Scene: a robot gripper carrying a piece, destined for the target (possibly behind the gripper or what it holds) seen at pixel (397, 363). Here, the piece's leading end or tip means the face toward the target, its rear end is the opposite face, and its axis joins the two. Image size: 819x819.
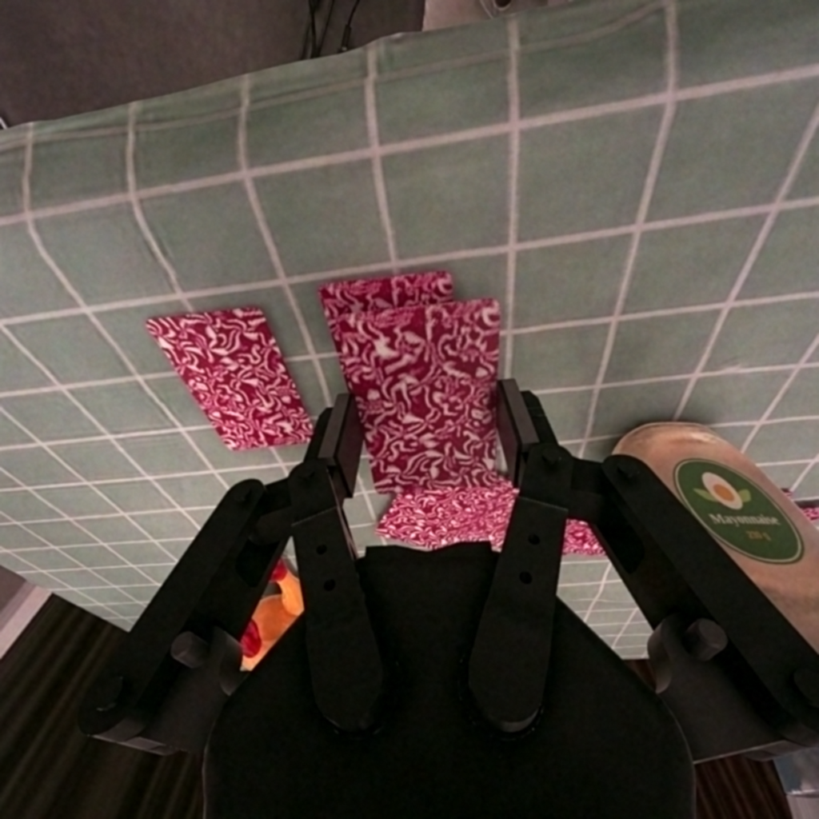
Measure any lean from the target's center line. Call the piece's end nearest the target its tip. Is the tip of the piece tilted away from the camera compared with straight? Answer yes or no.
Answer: yes
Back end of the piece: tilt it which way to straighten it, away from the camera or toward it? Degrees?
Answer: Away from the camera, 8°
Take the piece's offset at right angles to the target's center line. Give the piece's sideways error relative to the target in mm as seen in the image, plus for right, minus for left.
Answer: +13.5 mm
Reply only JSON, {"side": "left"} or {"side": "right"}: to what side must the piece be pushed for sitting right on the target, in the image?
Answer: {"side": "left"}
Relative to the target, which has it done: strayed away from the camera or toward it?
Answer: toward
